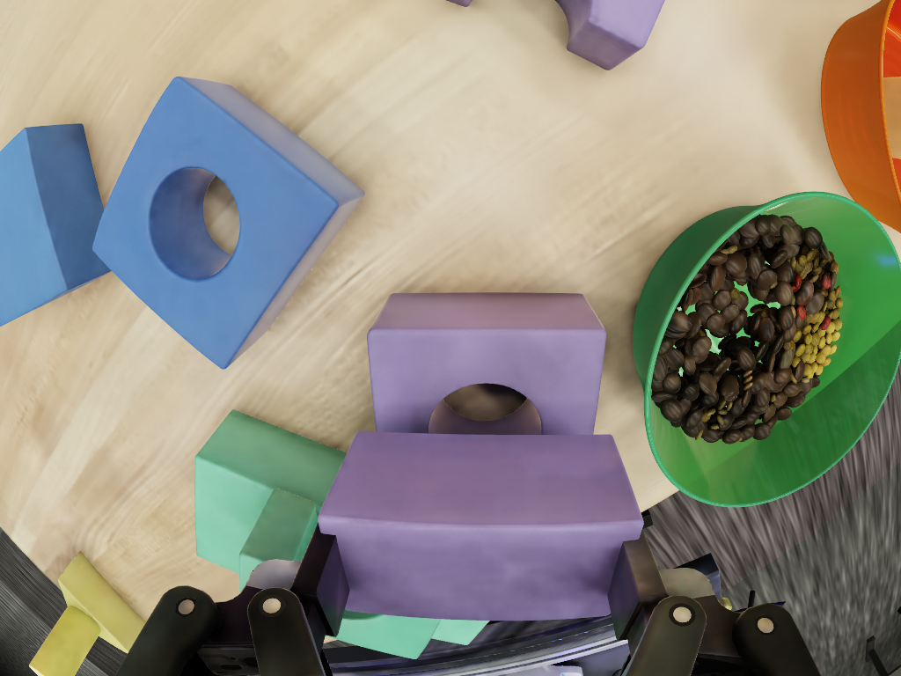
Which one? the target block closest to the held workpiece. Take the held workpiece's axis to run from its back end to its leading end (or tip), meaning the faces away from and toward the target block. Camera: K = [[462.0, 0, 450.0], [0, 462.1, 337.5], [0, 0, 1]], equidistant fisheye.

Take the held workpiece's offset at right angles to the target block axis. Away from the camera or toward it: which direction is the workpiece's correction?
Toward the camera.
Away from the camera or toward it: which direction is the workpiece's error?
Away from the camera.
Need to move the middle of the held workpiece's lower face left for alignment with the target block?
No
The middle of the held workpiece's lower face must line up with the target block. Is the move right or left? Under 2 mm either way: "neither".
neither
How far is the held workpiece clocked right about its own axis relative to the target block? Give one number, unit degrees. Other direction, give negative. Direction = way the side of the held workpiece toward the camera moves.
0
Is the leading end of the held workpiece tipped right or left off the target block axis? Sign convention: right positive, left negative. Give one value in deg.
1
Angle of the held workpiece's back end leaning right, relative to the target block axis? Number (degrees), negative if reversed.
-1
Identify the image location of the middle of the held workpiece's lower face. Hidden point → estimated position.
(483, 483)
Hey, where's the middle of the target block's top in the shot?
(485, 434)
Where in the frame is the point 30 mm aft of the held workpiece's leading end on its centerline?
(480, 556)
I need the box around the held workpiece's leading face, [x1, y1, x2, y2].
[354, 428, 613, 525]
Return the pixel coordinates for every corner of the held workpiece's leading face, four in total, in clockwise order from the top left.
(354, 428), (613, 432), (593, 525), (370, 521)
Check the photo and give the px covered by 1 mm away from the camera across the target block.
2.4
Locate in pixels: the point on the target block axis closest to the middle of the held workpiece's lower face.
(485, 470)
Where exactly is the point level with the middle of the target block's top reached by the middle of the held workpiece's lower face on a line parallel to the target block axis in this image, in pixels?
(483, 447)
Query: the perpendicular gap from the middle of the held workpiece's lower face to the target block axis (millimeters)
5.4 mm
